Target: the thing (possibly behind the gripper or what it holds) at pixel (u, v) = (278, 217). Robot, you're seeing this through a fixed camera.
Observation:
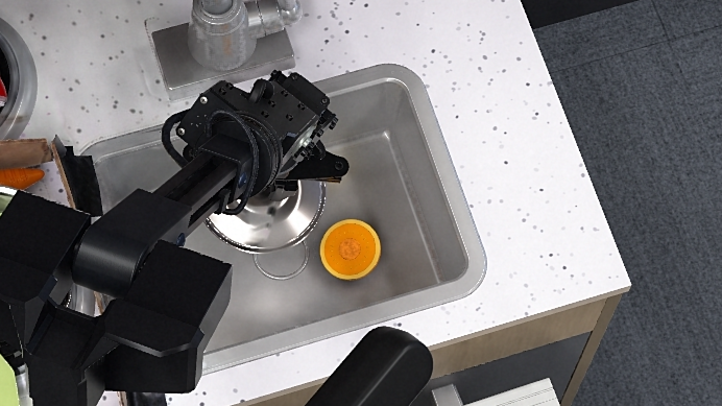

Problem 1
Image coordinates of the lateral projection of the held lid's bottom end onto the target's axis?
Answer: (278, 213)
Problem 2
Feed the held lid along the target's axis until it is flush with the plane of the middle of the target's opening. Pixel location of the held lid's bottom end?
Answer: (260, 195)
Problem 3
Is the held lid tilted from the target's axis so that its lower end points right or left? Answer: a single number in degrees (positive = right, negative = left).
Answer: -7
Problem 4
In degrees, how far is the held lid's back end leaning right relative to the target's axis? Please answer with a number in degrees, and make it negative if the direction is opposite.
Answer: +7
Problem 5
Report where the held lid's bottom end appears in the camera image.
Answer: (260, 190)
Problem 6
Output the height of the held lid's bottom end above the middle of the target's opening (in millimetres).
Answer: 7.0
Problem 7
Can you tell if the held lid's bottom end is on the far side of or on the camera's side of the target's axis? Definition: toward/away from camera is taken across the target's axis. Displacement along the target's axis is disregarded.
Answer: Far side
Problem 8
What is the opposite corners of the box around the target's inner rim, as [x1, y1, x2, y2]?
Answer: [85, 73, 474, 371]
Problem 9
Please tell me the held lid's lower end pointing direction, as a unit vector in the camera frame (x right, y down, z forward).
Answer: [-0.15, 0.29, 0.94]
